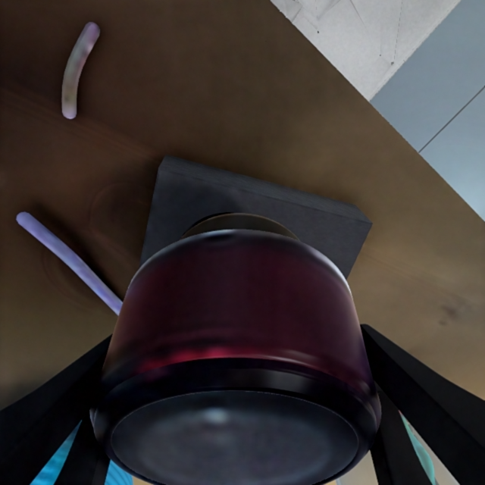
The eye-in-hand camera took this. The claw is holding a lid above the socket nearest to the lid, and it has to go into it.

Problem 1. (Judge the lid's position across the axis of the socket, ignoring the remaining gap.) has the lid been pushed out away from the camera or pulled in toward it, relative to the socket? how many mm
pulled in toward the camera, 20 mm

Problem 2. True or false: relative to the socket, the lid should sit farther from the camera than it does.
True

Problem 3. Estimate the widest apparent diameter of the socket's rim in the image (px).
107 px

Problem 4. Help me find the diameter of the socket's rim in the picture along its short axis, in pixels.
92 px

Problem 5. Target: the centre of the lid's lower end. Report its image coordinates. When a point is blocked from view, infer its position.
[240, 262]

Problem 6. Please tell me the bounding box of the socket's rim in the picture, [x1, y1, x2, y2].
[175, 212, 281, 304]

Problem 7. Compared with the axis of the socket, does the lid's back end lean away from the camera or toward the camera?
away

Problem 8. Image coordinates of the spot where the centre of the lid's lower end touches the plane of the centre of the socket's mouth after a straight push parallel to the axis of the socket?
[236, 222]

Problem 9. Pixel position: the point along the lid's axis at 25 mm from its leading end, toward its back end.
[239, 316]

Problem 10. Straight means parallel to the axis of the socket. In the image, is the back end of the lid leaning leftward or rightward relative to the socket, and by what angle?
Leftward, 5°

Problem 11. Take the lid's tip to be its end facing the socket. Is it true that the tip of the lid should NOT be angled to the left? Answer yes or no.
no

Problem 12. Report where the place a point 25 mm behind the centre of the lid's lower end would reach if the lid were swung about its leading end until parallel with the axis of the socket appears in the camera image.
[245, 302]

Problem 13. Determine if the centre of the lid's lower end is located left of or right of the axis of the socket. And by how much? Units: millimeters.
right, 5 mm

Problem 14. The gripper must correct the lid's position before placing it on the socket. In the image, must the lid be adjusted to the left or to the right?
To the left

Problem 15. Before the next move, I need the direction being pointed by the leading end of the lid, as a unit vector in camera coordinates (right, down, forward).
[0.01, -0.64, 0.77]

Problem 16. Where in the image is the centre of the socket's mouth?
[228, 261]
